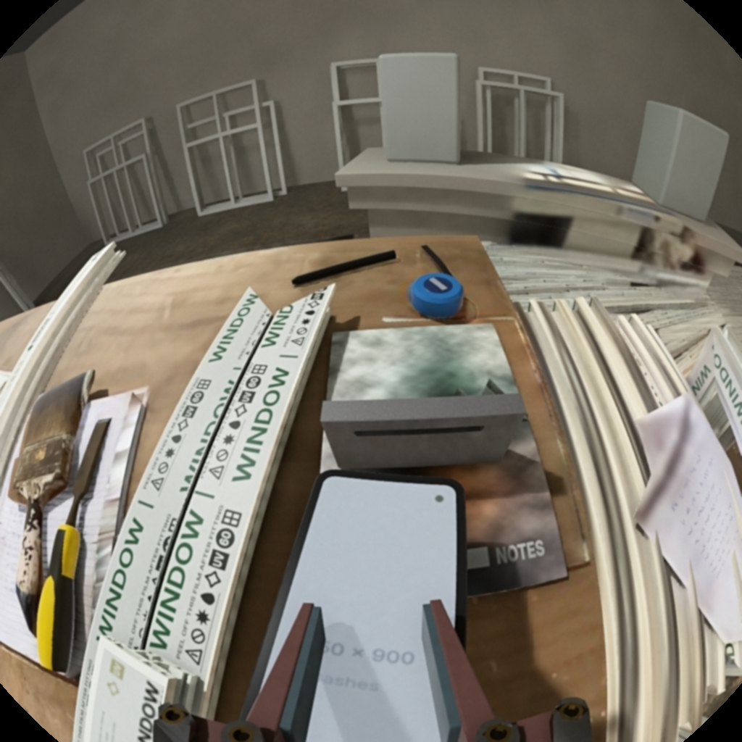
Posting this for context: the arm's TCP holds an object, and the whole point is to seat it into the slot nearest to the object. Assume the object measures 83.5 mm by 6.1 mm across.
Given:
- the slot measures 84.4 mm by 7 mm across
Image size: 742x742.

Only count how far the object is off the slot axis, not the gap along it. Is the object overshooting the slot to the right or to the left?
left
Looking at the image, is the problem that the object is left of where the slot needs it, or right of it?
It's left of it.
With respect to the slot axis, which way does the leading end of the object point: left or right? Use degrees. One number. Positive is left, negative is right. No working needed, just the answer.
-6
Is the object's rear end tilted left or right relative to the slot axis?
left
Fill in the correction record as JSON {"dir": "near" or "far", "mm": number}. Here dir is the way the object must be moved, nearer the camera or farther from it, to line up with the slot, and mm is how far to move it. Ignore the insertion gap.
{"dir": "far", "mm": 7.5}
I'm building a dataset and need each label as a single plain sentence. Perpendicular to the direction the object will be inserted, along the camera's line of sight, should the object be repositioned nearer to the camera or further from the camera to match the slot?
It should be repositioned further from the camera.
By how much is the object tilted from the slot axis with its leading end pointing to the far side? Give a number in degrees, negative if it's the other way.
16
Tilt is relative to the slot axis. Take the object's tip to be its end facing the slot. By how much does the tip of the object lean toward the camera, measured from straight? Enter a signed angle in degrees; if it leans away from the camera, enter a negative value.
-16°
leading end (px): [390, 476]
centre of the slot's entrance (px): [419, 431]
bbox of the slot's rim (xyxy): [353, 425, 485, 436]
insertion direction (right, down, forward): [0.02, -0.75, 0.66]
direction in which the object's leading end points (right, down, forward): [0.15, -0.55, 0.82]
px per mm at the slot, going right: 1.6
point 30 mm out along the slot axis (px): [422, 474]
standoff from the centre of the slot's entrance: 33.2 mm
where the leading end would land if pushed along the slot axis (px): [390, 427]
